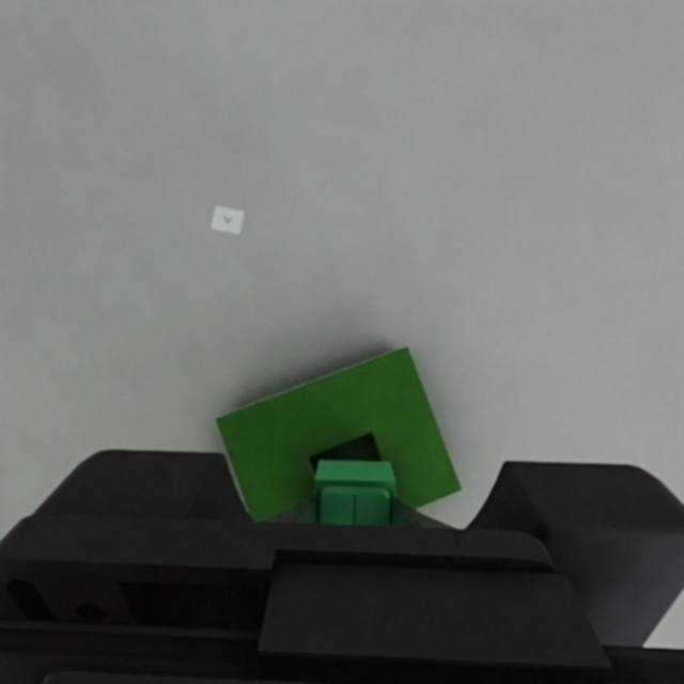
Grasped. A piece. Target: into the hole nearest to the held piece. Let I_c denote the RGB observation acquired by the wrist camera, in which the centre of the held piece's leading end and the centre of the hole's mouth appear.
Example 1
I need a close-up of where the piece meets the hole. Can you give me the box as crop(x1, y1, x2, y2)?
crop(230, 360, 460, 590)
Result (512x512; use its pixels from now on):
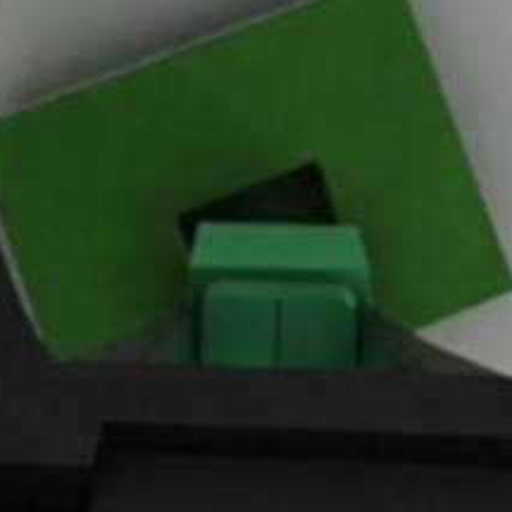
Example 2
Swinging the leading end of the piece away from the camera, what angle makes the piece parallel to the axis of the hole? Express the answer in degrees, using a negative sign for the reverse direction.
6.1
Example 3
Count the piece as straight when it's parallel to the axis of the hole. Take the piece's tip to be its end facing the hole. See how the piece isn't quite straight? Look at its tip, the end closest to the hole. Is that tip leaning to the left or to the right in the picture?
Right
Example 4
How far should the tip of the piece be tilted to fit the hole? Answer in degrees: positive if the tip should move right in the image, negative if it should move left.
-7.0°
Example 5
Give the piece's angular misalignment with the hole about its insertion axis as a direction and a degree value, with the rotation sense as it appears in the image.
clockwise 21.1 deg
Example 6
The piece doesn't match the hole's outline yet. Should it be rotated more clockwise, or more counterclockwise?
It should be rotated more counterclockwise.
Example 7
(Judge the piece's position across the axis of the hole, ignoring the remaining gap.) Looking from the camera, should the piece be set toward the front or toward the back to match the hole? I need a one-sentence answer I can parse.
It should be set toward the front.
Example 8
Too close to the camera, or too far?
Too far.
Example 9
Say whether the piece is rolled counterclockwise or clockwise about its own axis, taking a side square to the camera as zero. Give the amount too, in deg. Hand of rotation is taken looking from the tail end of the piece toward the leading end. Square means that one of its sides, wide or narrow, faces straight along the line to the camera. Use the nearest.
Clockwise, 1.7 degrees
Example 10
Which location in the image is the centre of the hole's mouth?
(271, 264)
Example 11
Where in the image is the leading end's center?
(276, 300)
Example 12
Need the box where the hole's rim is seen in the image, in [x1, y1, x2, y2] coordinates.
[168, 159, 373, 372]
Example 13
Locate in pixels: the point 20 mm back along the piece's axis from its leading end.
(277, 356)
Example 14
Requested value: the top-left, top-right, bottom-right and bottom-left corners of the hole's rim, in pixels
(168, 218), (317, 159), (373, 310), (224, 372)
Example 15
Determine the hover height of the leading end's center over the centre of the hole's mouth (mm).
11.7 mm
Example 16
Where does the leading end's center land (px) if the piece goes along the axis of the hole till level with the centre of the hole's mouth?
(271, 281)
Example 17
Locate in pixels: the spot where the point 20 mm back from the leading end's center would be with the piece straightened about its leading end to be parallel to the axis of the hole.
(287, 341)
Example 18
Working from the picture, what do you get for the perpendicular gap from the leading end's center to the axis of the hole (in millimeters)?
3.5 mm
